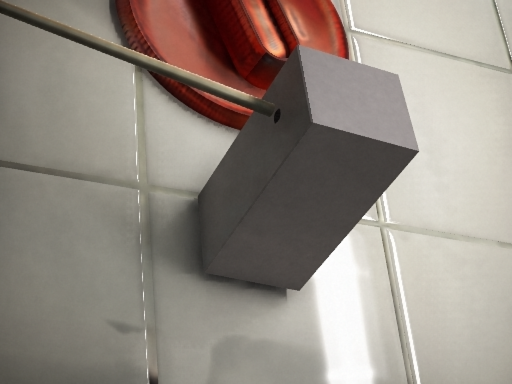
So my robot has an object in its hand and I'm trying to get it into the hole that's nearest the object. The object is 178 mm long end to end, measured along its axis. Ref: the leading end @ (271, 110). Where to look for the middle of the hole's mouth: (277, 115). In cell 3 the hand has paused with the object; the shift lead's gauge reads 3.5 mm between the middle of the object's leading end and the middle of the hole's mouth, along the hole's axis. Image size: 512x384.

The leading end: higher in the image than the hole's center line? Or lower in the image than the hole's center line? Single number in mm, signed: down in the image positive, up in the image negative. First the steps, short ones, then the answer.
Leading end at (271, 110), hole at (277, 115)
Gap along the axis ≈ 3.5 mm
Pushed straight in, it lands at (280, 112)
Its miss has a component of 3.8 px up in the image
Scale that way ≈ 2.86 px/mm
Offset = 3.8 / 2.86 = 1.3 mm
Answer: -1.3
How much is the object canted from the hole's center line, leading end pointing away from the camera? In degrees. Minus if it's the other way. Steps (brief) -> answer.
Leading end at (271, 110)
50 mm back along its center line: (138, 59)
If it were straight, that would be at (136, 74)
The difference has a component of 2.4 px away from the camera
At about 0.79 px/mm, that's 2.4 / 0.79 = 3.0 mm
Its tail end leans asin(3.0 / 50) = 3° that way, so its leading end points toward the camera
Answer: -3
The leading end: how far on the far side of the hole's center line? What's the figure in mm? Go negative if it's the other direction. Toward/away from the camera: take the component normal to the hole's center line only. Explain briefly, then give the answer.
Leading end at (271, 110), hole at (277, 115)
Gap along the axis ≈ 3.5 mm
Pushed straight in, it lands at (280, 112)
Its miss has a component of 2.6 px toward the camera
Scale that way ≈ 1.13 px/mm
Offset = 2.6 / 1.13 = 2.3 mm
Answer: -2.3
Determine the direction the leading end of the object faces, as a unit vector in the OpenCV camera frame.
[0.89, 0.31, 0.34]
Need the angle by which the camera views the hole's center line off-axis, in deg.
67
